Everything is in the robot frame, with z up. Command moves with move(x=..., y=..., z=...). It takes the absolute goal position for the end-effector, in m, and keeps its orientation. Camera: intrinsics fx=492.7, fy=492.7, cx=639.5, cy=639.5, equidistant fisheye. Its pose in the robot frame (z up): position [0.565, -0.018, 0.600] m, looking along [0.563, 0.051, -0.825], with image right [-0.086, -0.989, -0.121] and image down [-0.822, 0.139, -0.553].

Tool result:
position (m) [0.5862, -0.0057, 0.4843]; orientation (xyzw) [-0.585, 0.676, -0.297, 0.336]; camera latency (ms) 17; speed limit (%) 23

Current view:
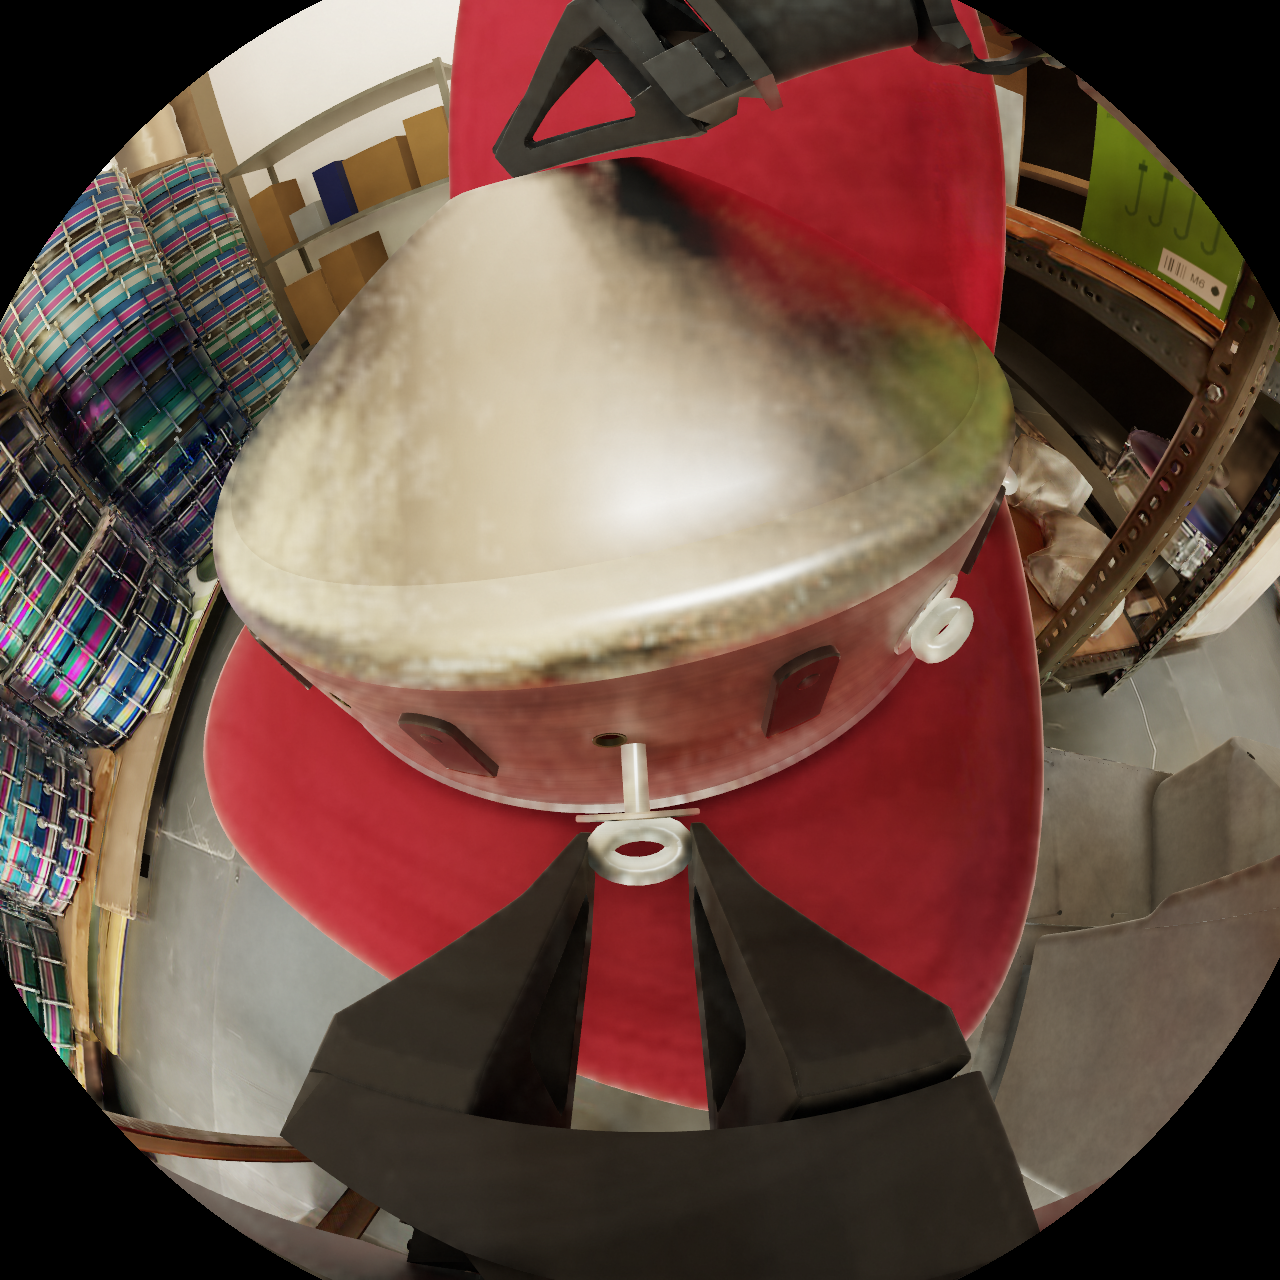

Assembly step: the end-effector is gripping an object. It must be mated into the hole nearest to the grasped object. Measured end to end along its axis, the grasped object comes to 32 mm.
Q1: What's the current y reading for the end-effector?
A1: -0.0057 m

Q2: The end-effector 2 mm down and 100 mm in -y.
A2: move(x=0.5862, y=-0.1057, z=0.4823)
